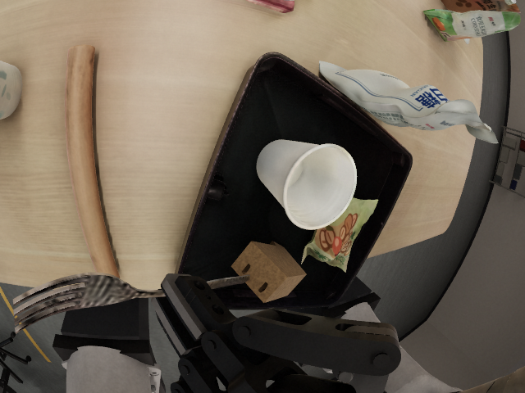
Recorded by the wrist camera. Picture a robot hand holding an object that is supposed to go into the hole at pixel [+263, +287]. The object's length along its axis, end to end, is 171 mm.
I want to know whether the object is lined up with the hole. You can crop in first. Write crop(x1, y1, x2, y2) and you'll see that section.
crop(200, 240, 300, 340)
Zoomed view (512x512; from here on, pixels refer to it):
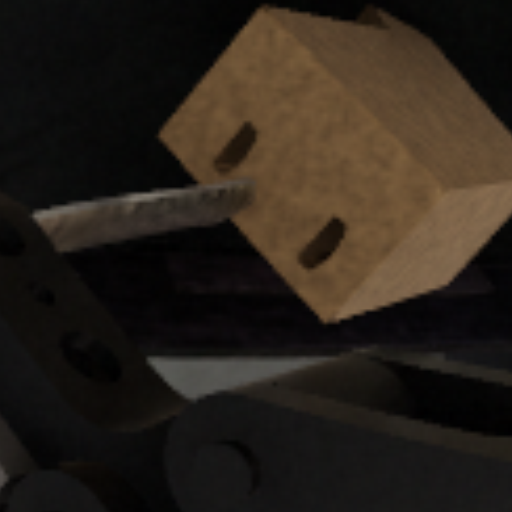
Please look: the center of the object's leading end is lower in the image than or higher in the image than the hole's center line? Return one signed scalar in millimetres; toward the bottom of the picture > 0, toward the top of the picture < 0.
-10
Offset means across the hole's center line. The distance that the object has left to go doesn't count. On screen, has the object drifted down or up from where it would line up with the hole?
Up
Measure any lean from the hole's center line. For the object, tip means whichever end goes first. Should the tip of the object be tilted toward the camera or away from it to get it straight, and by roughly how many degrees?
Toward the camera, 2.2°
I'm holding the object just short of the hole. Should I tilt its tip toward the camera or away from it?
Toward the camera.
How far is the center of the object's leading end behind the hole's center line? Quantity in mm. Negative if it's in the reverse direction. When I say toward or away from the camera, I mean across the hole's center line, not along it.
2
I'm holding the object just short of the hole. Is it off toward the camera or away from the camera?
It's off away from the camera.
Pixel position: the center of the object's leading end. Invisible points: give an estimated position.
[248, 199]
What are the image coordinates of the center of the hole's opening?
[323, 245]
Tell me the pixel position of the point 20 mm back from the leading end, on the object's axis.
[188, 211]
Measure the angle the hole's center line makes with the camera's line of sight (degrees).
27.3°
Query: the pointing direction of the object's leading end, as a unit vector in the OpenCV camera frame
[0.41, 0.22, 0.88]
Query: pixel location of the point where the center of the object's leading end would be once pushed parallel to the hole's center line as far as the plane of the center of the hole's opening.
[307, 194]
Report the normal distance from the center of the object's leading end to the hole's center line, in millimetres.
10 mm
